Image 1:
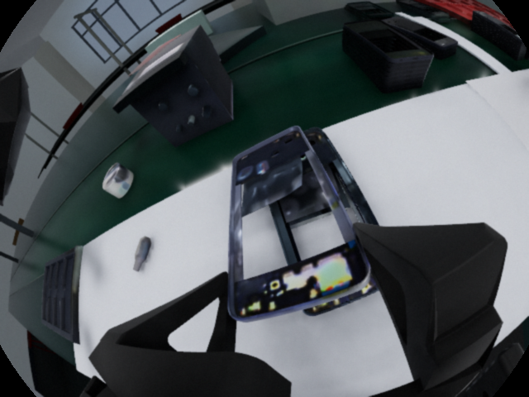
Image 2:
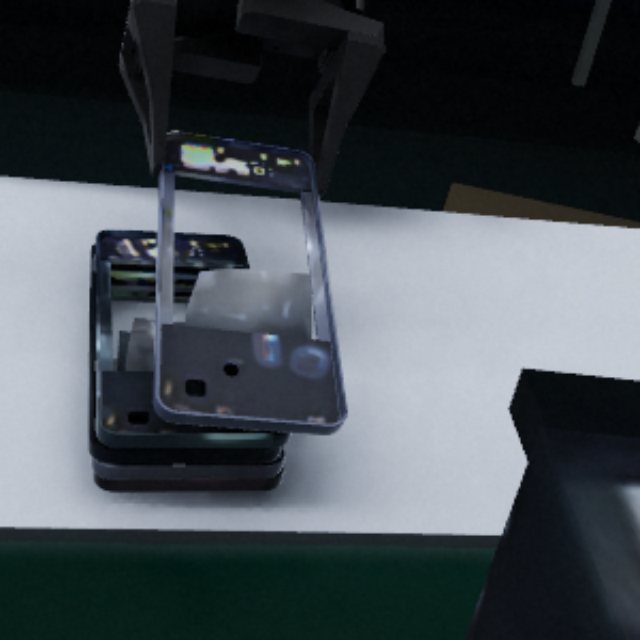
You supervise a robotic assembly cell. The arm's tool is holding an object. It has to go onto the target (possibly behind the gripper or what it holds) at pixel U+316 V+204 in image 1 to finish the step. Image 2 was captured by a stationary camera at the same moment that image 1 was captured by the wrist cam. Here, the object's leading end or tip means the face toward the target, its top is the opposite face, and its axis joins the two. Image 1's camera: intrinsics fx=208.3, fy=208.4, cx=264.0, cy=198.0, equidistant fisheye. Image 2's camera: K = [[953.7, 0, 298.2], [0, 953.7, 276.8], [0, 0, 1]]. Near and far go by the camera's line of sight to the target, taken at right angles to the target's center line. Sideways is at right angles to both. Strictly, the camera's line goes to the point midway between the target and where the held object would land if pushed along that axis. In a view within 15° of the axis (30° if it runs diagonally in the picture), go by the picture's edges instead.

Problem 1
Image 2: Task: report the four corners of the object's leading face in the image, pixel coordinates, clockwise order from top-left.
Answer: (159, 139), (309, 162), (345, 438), (151, 422)

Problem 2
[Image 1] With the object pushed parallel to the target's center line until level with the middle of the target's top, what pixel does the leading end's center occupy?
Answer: (288, 212)

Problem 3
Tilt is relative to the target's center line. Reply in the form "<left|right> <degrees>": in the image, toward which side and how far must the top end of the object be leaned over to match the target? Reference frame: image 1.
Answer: right 2.0

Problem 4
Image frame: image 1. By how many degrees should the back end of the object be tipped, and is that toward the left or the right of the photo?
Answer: 2.0°, toward the right.

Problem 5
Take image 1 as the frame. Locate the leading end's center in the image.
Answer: (278, 198)

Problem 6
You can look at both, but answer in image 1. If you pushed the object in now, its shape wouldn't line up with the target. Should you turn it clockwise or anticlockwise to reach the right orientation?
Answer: Turn it anticlockwise.

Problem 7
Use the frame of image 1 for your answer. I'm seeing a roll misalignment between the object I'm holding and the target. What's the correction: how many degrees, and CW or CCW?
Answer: 2.3° CCW

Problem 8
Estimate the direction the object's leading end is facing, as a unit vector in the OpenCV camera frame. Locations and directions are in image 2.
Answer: [-0.26, 0.66, 0.71]

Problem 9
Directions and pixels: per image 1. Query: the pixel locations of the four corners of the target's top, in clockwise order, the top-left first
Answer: (252, 155), (318, 124), (403, 279), (304, 320)

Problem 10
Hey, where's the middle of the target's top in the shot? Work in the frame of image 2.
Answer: (182, 318)

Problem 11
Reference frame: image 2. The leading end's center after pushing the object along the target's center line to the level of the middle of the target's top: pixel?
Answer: (234, 324)

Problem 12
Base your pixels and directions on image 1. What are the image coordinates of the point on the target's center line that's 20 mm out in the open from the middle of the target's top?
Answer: (312, 194)

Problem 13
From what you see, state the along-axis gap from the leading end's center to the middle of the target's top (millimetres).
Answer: 27.9 mm

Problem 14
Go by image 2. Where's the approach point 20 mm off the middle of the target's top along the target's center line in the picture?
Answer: (186, 281)

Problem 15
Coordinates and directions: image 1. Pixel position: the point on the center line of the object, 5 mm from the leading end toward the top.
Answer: (275, 193)

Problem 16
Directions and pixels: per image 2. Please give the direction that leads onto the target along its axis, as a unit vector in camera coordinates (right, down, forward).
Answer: [-0.15, 0.86, 0.49]

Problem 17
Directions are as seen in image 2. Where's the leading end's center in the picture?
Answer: (242, 273)

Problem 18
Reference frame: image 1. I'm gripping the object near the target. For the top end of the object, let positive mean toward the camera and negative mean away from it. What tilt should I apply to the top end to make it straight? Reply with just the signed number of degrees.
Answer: 17.9

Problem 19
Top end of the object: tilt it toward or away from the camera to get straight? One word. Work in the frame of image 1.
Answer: toward
